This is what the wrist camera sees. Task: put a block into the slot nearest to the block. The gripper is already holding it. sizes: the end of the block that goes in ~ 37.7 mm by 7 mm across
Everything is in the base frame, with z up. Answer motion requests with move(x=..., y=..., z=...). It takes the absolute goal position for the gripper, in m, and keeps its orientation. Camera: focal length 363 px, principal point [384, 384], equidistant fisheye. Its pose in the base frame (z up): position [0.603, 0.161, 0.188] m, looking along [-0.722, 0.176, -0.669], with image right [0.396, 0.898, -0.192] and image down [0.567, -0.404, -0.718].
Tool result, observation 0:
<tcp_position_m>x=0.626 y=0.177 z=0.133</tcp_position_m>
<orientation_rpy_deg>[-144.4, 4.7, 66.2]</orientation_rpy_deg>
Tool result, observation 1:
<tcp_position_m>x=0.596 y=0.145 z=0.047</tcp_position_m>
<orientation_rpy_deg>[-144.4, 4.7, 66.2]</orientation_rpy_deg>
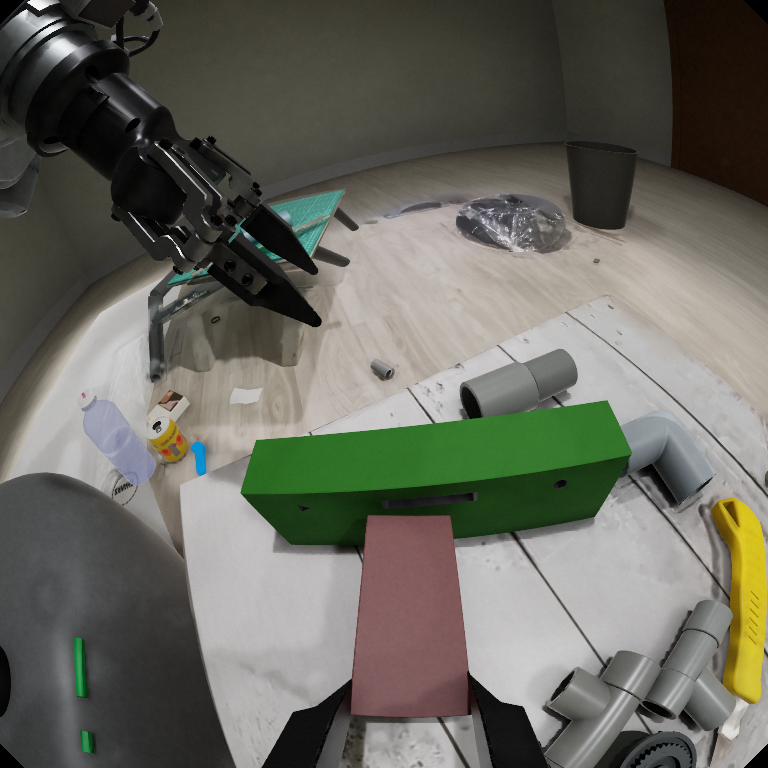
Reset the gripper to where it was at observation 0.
move(x=0.626, y=0.177, z=0.133)

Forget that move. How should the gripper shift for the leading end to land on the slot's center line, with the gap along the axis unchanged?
move(x=0.600, y=0.154, z=0.051)
